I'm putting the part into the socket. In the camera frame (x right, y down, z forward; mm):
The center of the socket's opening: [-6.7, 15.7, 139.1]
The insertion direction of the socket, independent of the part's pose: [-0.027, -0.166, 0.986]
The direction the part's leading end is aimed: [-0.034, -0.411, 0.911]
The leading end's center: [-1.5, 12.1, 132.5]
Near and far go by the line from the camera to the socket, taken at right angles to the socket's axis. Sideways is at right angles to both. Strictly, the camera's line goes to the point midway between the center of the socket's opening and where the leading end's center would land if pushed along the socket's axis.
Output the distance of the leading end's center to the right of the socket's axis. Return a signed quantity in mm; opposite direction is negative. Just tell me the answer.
5
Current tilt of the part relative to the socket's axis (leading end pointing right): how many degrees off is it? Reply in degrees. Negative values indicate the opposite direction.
-1
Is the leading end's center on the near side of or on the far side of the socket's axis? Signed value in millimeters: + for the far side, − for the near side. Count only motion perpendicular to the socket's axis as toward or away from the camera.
-5
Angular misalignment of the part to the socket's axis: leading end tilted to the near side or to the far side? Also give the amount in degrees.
15° to the near side
